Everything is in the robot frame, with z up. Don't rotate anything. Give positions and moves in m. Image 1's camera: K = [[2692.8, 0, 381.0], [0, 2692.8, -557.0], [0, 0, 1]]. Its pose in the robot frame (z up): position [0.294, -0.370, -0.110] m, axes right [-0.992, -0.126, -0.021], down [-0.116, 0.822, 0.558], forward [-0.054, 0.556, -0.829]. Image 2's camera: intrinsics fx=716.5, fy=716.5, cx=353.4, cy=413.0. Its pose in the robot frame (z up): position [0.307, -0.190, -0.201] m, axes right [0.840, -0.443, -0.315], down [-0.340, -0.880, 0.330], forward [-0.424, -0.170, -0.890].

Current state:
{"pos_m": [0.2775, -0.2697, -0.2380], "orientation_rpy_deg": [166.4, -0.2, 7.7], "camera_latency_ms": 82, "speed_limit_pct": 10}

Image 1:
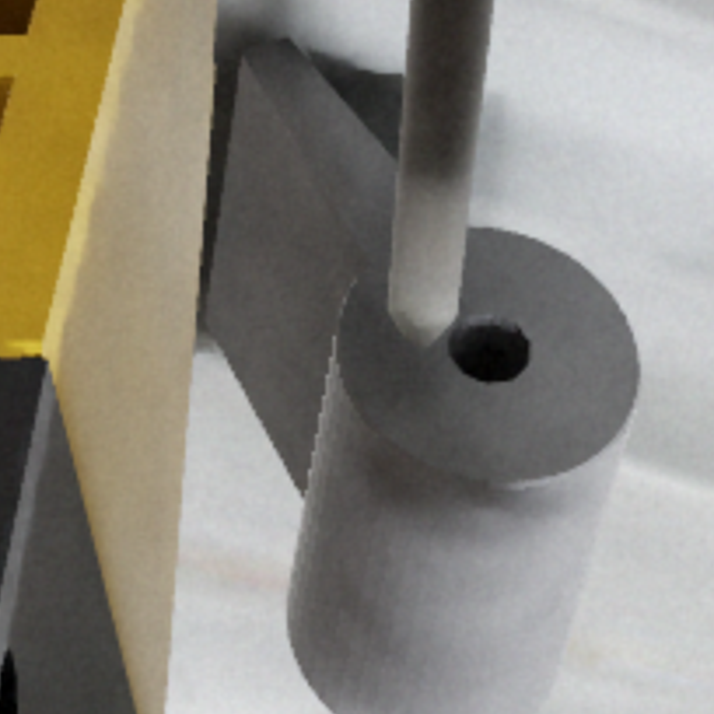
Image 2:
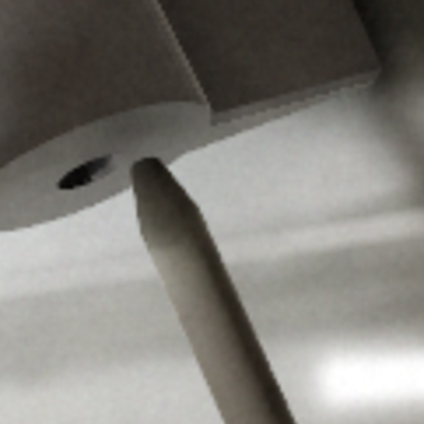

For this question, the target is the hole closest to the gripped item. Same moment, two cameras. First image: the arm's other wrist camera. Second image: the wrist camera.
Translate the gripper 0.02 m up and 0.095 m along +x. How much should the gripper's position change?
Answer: [0.0950, 0.0000, 0.0200]
